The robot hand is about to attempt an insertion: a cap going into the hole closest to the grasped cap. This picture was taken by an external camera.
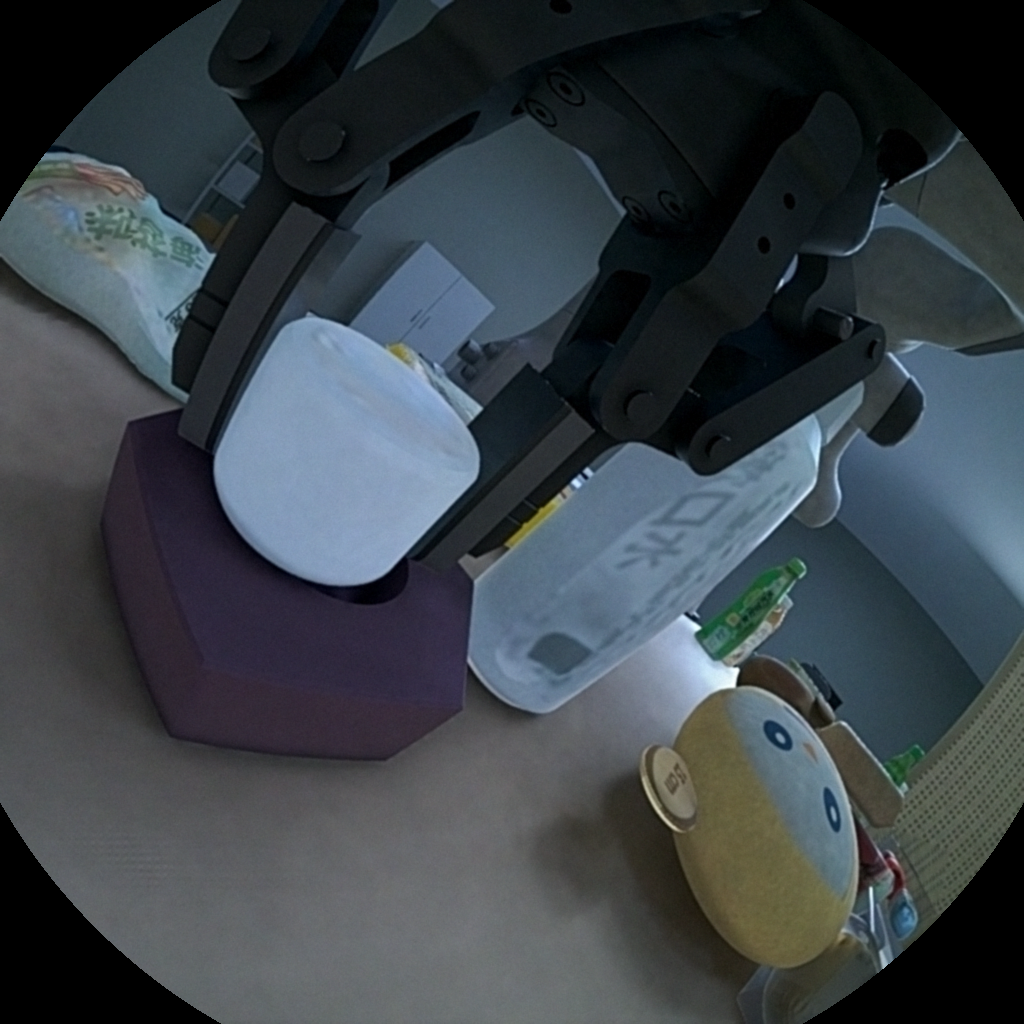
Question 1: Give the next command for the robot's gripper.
Tilt the cap's tail end 5° away from the camera, pivoting on its leading end. Move the cap 5 mm right and 4 mm away from the camera. Then push it straight in.
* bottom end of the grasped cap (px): (310, 498)
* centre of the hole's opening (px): (329, 520)
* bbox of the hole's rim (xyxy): [239, 450, 408, 604]
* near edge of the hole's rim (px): (294, 576)
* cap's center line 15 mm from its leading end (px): (355, 434)
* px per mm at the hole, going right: 5.2
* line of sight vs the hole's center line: 59°
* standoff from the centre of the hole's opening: 4 mm
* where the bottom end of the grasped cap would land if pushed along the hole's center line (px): (300, 512)
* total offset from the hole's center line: 7 mm
